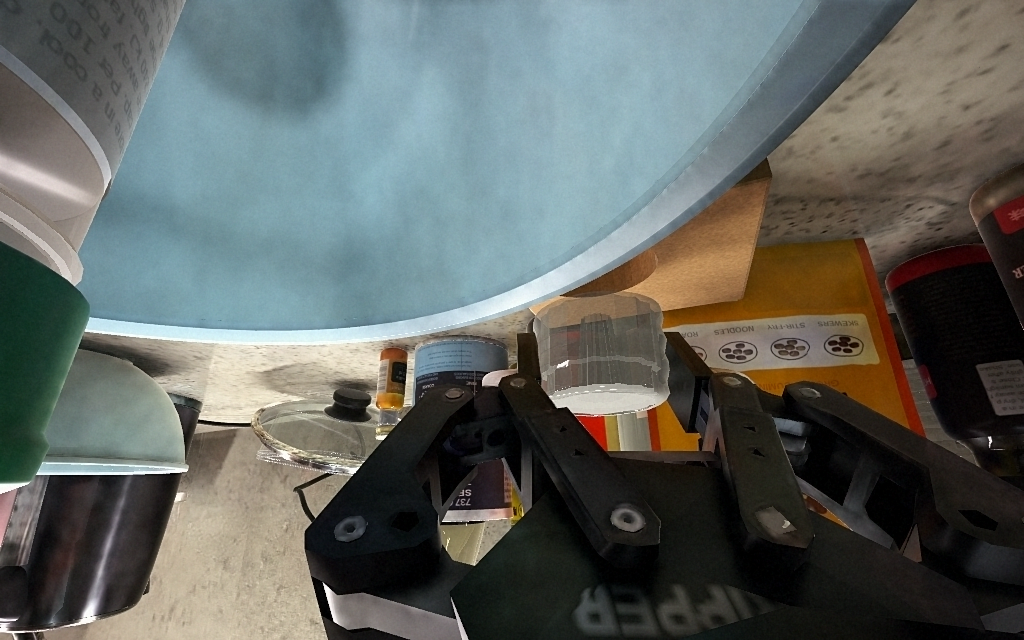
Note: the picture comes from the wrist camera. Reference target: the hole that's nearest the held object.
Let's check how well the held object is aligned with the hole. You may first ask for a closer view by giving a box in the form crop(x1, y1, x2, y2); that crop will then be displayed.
crop(420, 160, 730, 470)
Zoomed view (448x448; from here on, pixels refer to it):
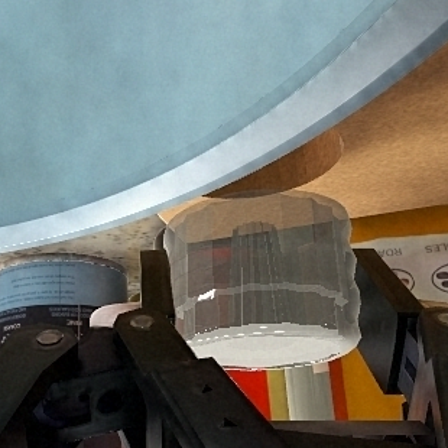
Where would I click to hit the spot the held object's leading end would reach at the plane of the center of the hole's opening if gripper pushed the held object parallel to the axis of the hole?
[248, 165]
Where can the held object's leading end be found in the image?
[254, 228]
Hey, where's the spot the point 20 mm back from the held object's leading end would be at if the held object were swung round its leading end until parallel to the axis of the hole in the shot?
[261, 299]
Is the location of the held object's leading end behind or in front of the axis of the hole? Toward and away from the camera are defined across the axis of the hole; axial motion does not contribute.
Behind
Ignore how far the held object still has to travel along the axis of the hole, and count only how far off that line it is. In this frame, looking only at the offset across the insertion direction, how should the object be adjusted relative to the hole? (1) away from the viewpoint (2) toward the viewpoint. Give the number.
2
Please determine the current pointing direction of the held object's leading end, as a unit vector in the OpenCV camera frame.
[0.00, -0.92, 0.40]
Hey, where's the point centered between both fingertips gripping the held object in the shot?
[252, 276]
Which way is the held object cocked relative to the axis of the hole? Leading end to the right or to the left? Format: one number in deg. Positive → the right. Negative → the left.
1
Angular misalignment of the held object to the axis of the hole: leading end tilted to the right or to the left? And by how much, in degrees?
1 degree right
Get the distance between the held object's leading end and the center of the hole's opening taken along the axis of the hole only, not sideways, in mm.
19.5
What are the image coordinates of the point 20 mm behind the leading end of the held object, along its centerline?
[260, 298]
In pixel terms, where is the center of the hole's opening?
[247, 161]
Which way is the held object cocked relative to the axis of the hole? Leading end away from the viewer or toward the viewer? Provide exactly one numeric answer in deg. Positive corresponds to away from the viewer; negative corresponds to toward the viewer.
2
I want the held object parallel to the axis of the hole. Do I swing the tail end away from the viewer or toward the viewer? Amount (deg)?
2 degrees away
